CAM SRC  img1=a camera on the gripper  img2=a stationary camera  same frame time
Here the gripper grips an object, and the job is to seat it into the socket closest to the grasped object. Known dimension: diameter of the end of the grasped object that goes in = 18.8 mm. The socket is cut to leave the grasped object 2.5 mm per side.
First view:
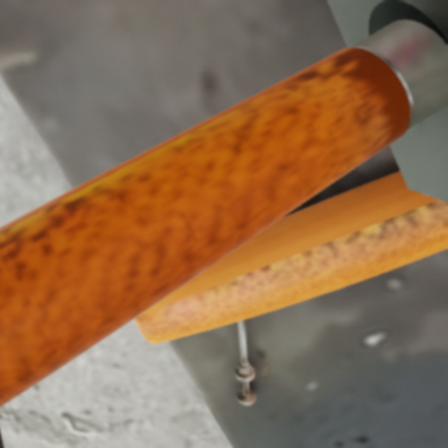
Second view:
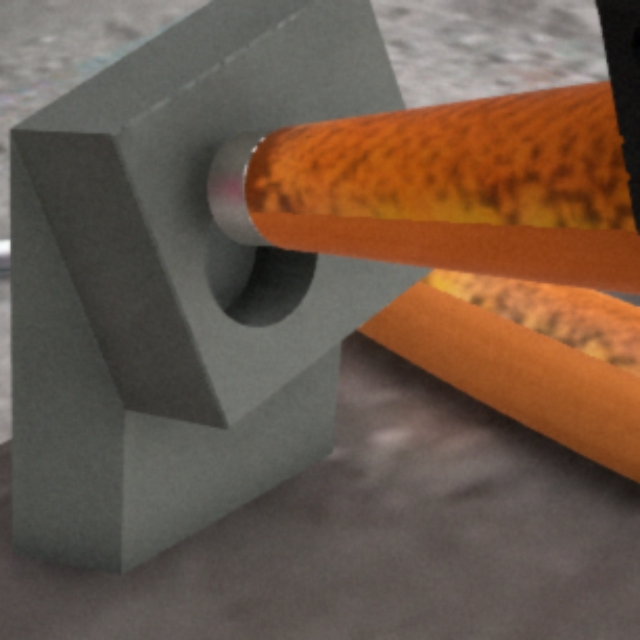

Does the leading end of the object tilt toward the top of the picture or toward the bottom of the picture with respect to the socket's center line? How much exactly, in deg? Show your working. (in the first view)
Leading end at [425, 60]
50 mm back along its center line: [178, 207]
If it were straight, that would be at [175, 209]
The difference has a component of 1.3 px toward the top of the picture
At about 5.52 px/mm, that's 1.3 / 5.52 = 0.2 mm
Its back end leans asin(0.2 / 50) = 0° that way
So: 0 degrees
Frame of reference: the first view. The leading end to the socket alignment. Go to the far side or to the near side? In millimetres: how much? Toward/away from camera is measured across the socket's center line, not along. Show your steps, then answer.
The first view: leading end at [425, 60], socket at [410, 55]
The second view: leading end at [246, 188], socket at [262, 252]
Let g be the gap along the axis, d the offset away from the first view's camera, and s the offset downward in the first view
s ≈ 2.3 mm
In the first view it looks -1.4 mm out along the axis: 0.88 g + 0.47 d = -1.4
In the second view it looks -9.5 mm across the axis (down is positive): 0.58 d - 0.82 s = -9.5
Solving: g = 5.4 mm, d = -13.1 mm
So: Far side, 13.1 mm
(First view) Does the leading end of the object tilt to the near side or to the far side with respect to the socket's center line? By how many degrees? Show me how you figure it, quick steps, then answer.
If it were straight, the object would be seen about 62° from end-on
It's seen about 57° from end-on
Its back end leans 62 - 57 = 5° to the near side, so its leading end points to the far side
So: Far side, 5 degrees
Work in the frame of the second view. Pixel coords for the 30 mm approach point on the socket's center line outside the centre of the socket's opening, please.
[398, 266]
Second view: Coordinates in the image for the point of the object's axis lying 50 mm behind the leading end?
[475, 187]
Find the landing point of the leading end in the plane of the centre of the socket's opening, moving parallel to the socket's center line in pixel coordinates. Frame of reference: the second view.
[223, 186]
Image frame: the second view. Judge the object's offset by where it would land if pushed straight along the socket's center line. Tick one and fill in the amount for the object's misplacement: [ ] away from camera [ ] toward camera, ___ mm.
Toward camera, 9.3 mm
